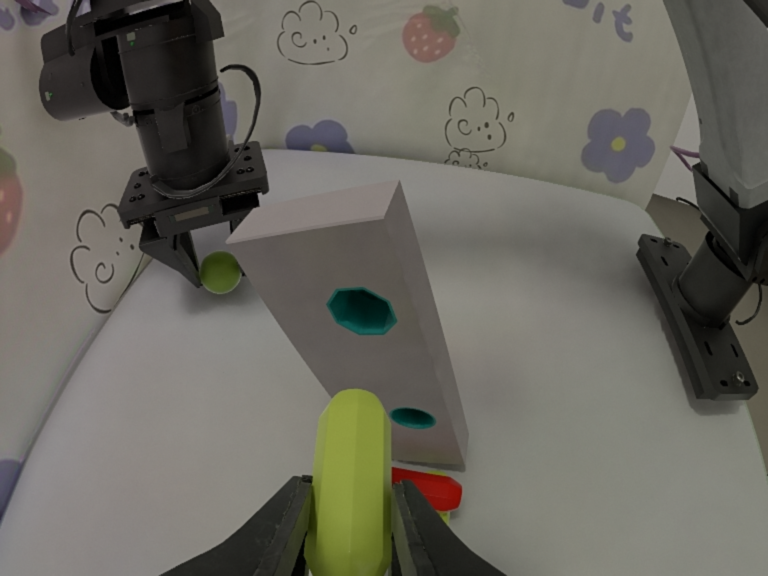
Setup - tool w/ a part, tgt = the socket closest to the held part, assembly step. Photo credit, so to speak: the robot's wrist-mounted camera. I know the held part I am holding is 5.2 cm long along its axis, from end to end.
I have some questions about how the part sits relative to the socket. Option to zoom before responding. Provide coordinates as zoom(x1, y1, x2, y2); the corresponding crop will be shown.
zoom(180, 146, 610, 576)
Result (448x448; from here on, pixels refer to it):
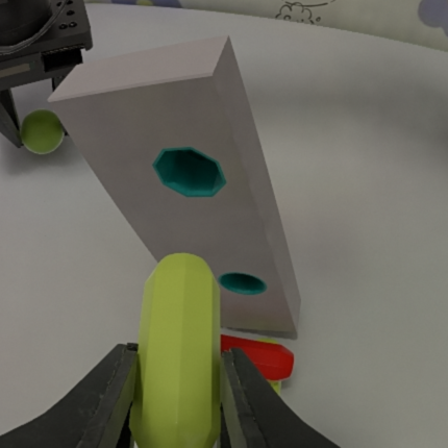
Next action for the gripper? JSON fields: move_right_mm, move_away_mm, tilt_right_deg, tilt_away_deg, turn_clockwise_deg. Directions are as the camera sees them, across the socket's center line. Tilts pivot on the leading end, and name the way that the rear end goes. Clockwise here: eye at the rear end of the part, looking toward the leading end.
{"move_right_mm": -6.7, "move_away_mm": -9.1, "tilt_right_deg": -11, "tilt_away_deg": 7, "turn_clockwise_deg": 0}
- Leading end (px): [183, 265]
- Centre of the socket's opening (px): [188, 173]
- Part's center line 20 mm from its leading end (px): [179, 331]
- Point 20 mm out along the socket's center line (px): [169, 229]
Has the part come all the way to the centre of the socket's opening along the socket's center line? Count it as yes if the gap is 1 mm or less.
No
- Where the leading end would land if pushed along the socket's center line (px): [204, 198]
